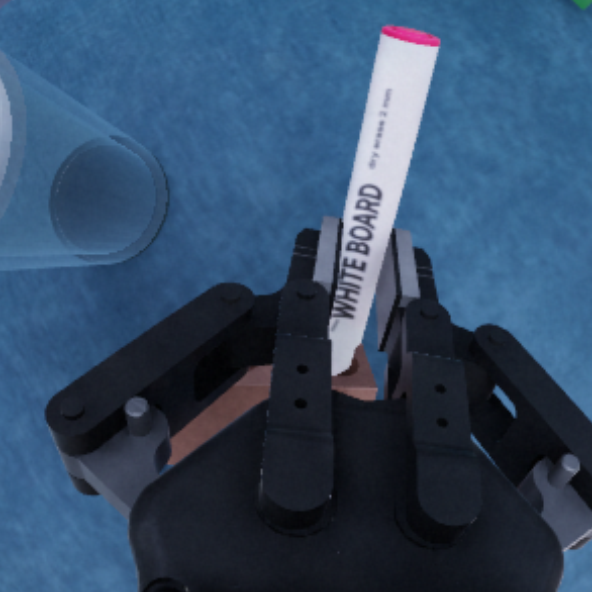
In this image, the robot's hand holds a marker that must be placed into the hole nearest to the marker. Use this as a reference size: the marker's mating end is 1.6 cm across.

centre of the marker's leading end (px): [332, 370]
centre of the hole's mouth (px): [338, 362]
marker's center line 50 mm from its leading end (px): [356, 267]
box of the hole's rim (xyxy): [317, 349, 358, 376]
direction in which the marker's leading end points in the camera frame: [-0.17, 0.77, 0.61]
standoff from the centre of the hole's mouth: 1.2 mm
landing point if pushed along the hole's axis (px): [331, 372]
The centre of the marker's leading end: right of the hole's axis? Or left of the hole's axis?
left
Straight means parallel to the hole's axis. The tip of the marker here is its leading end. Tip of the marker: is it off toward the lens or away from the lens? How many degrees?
Away from the lens, 7.2°
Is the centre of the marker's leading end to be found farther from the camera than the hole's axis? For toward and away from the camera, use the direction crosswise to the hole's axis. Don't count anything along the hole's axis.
no
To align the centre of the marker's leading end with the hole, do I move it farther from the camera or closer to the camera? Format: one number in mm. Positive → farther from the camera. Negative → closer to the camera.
+7.3
